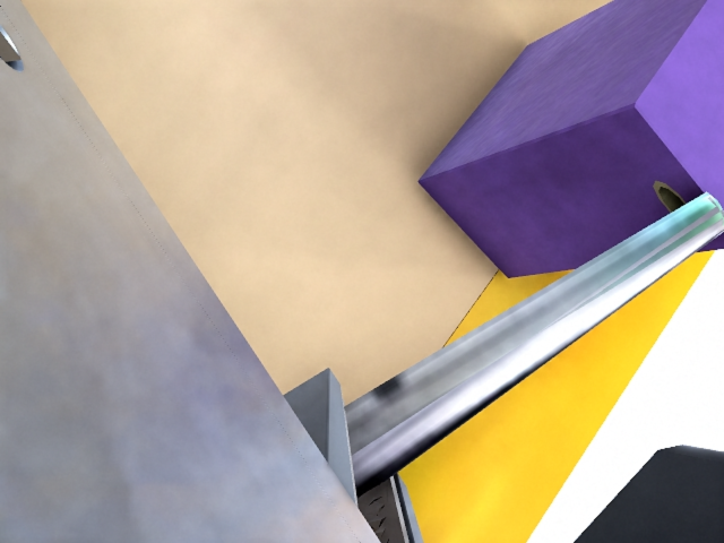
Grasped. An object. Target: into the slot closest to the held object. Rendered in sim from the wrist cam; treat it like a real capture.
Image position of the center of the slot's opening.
x=680, y=210

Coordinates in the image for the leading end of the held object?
x=720, y=208

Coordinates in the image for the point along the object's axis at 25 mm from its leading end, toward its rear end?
x=602, y=286

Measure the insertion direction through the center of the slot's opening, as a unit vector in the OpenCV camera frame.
[0.58, -0.73, 0.37]

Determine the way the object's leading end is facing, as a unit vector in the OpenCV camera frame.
[0.84, -0.55, 0.03]

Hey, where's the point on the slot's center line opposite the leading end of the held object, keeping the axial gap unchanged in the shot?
x=677, y=214

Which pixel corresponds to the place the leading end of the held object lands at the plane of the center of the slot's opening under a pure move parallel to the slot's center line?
x=723, y=203

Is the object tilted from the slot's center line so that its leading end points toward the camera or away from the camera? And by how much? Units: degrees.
13 degrees toward

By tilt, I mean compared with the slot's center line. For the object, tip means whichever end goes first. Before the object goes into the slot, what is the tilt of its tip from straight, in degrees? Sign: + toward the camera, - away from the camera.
+13°

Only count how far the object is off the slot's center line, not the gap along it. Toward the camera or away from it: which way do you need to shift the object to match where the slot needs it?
Away

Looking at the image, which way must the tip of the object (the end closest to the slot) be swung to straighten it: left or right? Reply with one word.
left

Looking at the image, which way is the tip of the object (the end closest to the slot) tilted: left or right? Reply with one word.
right
